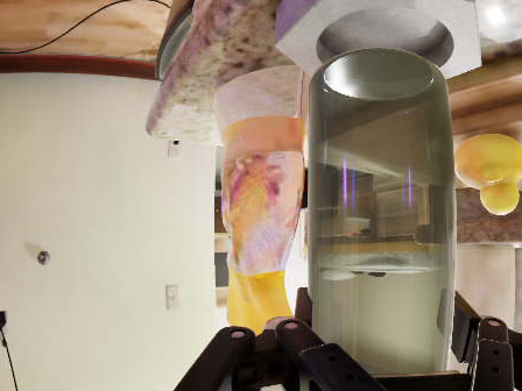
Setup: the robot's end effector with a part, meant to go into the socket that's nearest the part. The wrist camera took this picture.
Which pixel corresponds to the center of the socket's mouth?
(385, 50)
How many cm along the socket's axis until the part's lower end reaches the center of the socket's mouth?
1.69 cm
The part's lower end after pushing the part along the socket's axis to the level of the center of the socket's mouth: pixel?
(375, 52)
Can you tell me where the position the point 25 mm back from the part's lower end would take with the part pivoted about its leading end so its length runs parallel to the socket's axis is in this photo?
(380, 121)
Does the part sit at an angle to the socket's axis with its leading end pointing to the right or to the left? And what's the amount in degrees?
1° right
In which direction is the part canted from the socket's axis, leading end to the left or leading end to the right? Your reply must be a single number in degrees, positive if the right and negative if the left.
+1
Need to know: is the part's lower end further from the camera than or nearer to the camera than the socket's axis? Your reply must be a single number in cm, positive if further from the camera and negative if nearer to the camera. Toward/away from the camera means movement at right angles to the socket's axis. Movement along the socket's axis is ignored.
+0.12
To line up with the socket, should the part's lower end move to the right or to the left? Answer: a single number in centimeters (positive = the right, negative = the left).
+0.54
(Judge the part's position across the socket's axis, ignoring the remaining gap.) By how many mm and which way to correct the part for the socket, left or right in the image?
5.4 mm right
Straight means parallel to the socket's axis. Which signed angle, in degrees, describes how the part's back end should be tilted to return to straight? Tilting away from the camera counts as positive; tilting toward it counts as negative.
-2°
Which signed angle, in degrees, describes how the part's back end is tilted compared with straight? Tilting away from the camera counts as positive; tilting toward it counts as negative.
+2°
